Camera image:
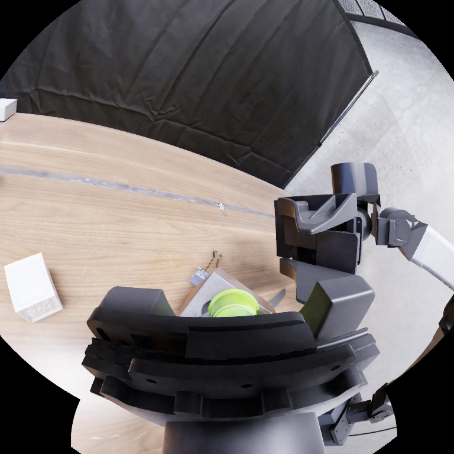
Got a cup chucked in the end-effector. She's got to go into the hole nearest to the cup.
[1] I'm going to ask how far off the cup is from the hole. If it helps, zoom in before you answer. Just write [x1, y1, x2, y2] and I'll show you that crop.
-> [160, 220, 300, 360]
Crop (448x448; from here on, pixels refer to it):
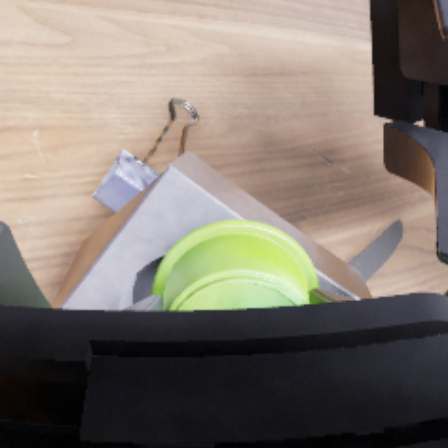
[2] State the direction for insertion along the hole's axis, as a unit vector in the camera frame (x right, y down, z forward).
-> [0.09, 0.11, 0.99]
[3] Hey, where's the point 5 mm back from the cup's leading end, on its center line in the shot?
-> (236, 303)
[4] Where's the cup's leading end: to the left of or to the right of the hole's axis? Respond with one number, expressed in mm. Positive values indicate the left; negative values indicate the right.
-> -8.7
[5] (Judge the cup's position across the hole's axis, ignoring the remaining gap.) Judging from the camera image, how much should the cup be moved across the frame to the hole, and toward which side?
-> 8.7 mm toward the left
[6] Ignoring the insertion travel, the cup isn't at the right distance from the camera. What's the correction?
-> Move it farther from the camera.
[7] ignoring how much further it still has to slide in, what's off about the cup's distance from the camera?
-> it's too close
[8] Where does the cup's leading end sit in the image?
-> (235, 297)
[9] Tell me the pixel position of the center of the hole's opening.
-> (199, 327)
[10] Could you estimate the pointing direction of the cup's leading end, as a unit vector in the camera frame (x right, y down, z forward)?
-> [0.00, 0.10, 1.00]
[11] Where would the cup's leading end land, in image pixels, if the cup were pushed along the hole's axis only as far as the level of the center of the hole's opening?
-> (236, 294)
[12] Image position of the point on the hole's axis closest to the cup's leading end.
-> (198, 330)
